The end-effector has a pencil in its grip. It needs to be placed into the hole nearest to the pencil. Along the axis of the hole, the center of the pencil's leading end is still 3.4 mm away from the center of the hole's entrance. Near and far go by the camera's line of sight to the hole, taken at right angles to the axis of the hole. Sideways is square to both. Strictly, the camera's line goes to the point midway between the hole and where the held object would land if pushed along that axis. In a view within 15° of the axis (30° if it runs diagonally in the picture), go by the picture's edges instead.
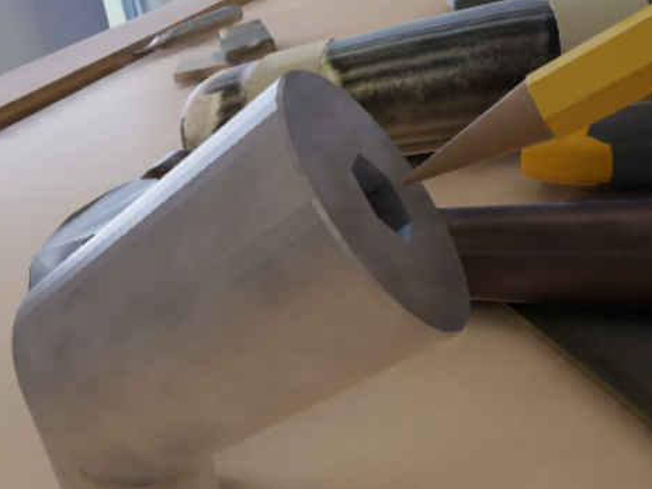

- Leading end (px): [403, 183]
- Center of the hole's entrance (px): [383, 196]
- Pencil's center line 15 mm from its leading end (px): [531, 113]
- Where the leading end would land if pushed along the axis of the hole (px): [379, 199]
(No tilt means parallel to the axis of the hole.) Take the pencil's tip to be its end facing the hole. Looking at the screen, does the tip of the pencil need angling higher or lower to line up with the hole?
Lower
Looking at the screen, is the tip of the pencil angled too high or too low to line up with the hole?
Too high
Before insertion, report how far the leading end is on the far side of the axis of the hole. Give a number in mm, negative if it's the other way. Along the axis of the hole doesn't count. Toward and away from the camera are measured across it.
-1.7
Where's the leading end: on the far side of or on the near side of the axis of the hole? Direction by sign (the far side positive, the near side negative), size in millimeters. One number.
-1.7
